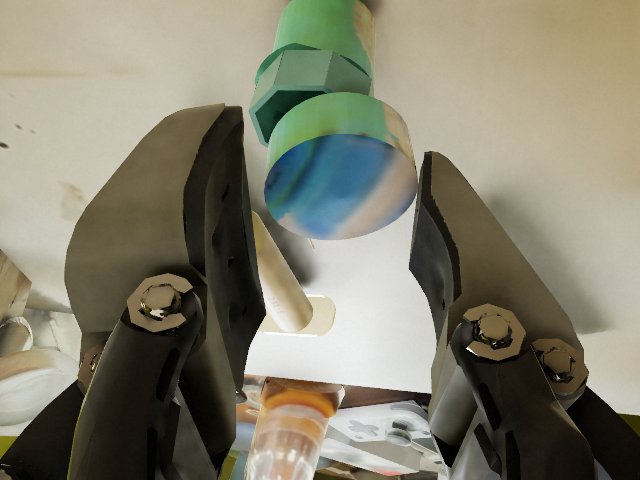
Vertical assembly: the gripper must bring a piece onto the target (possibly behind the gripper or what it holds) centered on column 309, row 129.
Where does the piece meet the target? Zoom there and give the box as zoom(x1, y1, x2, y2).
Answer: zoom(190, 0, 550, 360)
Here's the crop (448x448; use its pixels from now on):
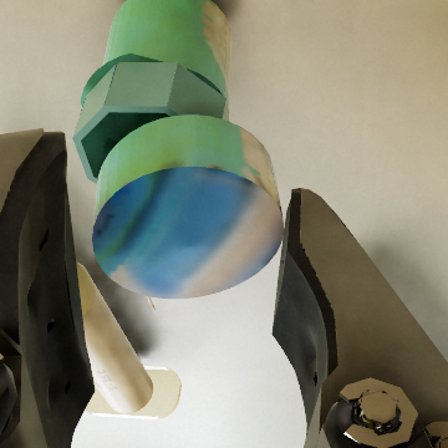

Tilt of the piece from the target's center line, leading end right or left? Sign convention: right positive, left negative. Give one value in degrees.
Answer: -6

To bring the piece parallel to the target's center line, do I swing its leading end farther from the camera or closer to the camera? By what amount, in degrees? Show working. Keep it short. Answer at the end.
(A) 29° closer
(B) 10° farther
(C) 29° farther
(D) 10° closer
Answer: If it were straight, the piece would be seen about 52° from end-on
It's seen about 42° from end-on
Its tail end leans 52 - 42 = 10° closer to the camera, so its leading end points farther from the camera
Answer: D
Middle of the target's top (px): (148, 161)
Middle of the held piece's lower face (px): (184, 188)
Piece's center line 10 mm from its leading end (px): (183, 228)
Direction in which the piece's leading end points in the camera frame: [0.04, -0.76, 0.64]
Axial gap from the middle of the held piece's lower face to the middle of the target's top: 4.6 mm
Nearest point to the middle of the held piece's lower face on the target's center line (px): (143, 181)
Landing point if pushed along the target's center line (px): (188, 168)
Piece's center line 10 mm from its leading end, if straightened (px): (174, 234)
